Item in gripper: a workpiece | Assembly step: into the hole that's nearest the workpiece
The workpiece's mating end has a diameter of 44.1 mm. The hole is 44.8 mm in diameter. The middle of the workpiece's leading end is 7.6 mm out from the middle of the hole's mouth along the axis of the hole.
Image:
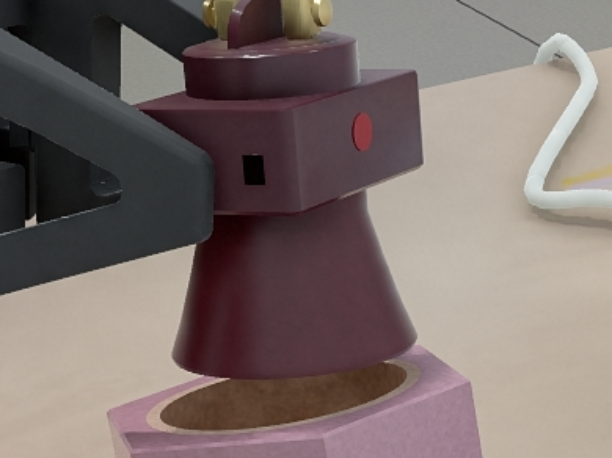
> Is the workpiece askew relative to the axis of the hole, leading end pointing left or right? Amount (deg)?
Left, 5 degrees
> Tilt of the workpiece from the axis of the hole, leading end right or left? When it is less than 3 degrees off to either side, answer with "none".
Left
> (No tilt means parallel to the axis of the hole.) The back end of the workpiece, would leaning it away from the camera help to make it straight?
Yes
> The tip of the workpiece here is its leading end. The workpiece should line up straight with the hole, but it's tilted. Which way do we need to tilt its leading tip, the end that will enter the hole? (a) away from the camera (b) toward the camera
b
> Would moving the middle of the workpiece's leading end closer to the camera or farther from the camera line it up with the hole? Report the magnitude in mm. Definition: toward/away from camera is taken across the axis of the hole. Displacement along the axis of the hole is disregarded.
Closer, 1.6 mm
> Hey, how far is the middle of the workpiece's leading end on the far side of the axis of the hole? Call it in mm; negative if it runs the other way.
+1.6
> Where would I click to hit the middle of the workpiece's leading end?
(295, 348)
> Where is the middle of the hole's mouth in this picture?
(283, 394)
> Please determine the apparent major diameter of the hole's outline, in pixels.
250 px
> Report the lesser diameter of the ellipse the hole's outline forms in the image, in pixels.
56 px
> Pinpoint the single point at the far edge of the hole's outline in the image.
(279, 367)
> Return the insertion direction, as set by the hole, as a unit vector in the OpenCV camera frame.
[0.15, 0.96, 0.23]
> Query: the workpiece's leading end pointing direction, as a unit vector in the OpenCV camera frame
[0.07, 0.97, 0.25]
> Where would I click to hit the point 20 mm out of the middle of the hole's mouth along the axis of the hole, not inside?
(264, 285)
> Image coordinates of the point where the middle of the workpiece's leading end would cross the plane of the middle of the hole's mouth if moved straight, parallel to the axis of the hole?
(302, 388)
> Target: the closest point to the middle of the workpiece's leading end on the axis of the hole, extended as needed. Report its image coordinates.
(276, 353)
